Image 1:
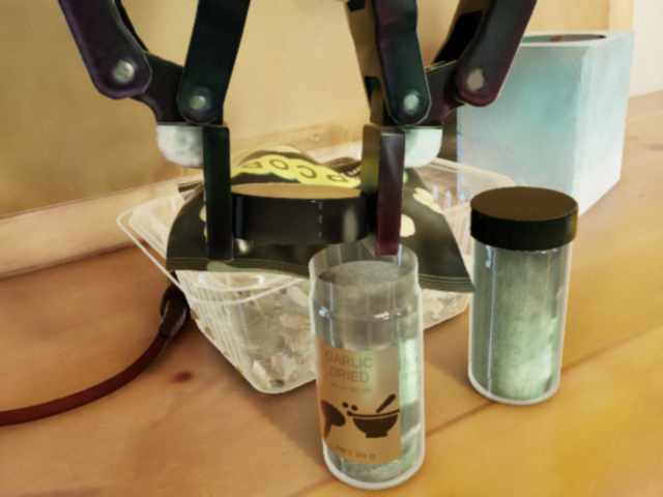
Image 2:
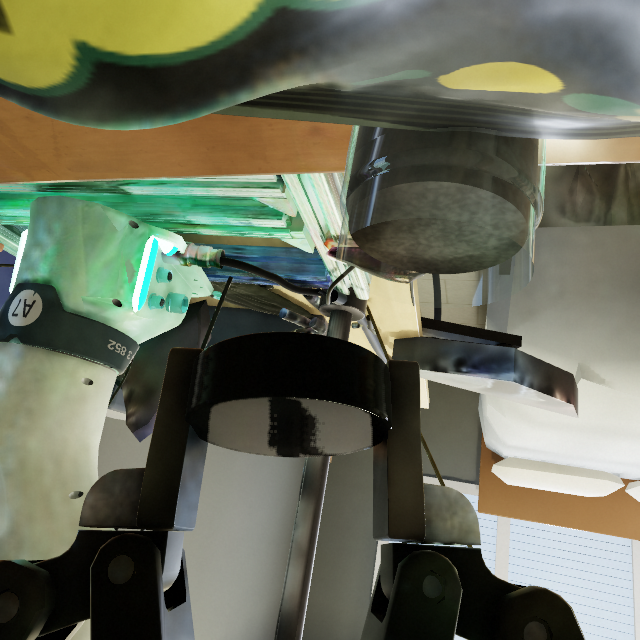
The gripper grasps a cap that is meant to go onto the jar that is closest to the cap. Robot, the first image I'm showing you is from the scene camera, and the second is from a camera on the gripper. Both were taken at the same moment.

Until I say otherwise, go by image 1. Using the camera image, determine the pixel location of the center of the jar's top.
(364, 281)

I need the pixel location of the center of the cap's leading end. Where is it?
(296, 231)

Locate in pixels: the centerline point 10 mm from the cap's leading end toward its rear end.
(297, 199)

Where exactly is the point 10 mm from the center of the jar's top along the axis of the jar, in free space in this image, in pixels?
(362, 257)

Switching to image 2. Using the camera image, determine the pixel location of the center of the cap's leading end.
(292, 377)

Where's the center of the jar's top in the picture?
(433, 235)

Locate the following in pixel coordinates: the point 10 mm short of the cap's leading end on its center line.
(290, 419)

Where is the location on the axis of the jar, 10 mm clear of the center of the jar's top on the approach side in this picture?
(429, 277)

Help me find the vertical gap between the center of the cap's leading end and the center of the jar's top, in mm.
31 mm

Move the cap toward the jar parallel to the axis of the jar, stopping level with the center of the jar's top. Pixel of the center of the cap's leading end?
(316, 257)

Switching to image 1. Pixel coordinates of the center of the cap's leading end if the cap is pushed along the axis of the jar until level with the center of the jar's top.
(305, 318)

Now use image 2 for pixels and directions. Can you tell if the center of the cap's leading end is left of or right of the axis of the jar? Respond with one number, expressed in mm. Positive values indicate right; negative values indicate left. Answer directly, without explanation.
-26

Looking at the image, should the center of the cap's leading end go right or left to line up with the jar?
right

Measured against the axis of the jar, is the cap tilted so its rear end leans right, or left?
right

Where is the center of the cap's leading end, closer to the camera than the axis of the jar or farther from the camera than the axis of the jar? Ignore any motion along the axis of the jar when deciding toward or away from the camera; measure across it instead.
farther

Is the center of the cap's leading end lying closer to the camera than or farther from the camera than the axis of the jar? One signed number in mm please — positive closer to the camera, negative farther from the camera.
-18

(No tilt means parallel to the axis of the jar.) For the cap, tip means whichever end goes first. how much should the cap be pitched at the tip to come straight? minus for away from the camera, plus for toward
+10°

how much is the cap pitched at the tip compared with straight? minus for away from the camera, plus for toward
-10°

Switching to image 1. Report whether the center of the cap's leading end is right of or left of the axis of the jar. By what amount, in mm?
left, 21 mm

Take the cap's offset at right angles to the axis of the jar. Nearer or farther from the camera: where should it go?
farther

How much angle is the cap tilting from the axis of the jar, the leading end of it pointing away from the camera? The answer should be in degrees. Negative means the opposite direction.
-12
